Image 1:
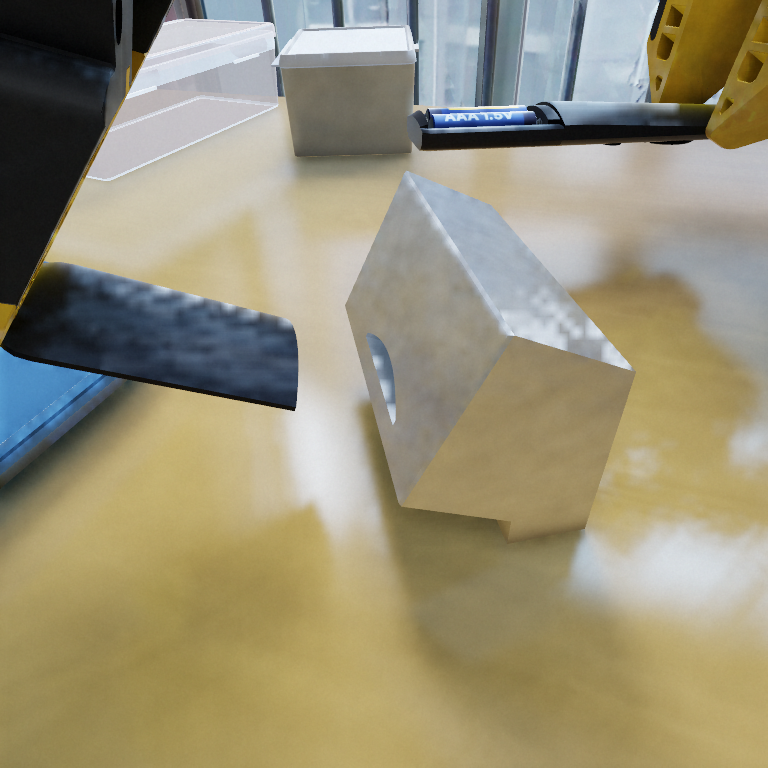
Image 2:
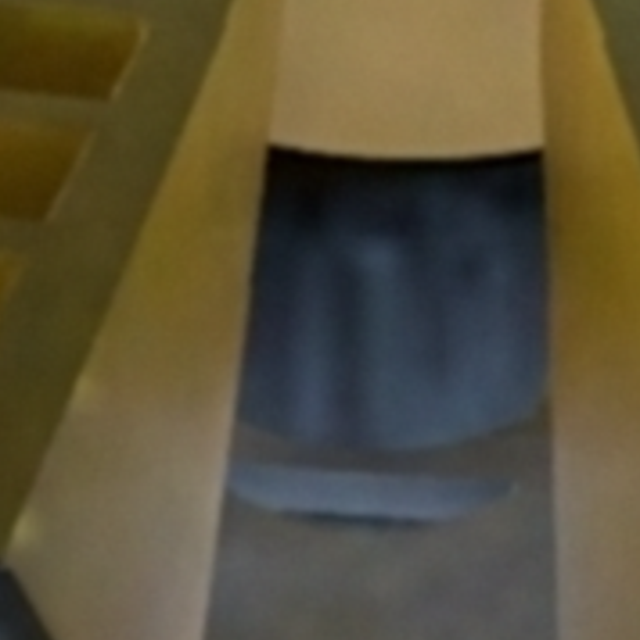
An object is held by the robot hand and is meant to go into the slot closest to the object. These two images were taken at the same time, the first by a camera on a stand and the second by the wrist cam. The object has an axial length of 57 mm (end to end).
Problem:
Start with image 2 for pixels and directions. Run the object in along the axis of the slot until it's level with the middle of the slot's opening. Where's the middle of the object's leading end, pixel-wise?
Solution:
(352, 483)

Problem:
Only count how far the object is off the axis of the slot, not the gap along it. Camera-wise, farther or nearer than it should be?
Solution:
Farther

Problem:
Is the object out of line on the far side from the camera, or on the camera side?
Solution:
On the far side from the camera, 2 mm.

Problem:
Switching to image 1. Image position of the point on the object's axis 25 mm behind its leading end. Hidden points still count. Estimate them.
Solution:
(186, 327)

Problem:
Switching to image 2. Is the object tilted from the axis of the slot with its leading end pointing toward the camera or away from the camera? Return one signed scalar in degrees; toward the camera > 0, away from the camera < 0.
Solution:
1

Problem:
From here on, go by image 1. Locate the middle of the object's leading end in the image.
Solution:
(293, 352)

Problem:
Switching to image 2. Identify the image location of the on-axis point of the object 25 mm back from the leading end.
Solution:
(360, 333)

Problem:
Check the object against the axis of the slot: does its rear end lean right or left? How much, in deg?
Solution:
0°

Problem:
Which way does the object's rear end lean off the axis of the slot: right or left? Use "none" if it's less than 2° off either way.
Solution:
none

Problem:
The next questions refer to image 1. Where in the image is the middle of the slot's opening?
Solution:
(383, 366)

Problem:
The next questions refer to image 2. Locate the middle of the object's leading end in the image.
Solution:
(354, 423)

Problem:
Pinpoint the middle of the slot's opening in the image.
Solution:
(353, 499)

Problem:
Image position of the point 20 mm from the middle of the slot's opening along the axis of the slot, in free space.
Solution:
(356, 451)

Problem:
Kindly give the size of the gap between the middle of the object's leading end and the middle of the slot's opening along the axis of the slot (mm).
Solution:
24 mm

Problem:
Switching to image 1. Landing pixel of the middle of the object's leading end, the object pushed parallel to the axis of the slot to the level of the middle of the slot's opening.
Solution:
(380, 373)

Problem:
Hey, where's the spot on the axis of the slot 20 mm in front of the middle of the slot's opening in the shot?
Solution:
(310, 348)
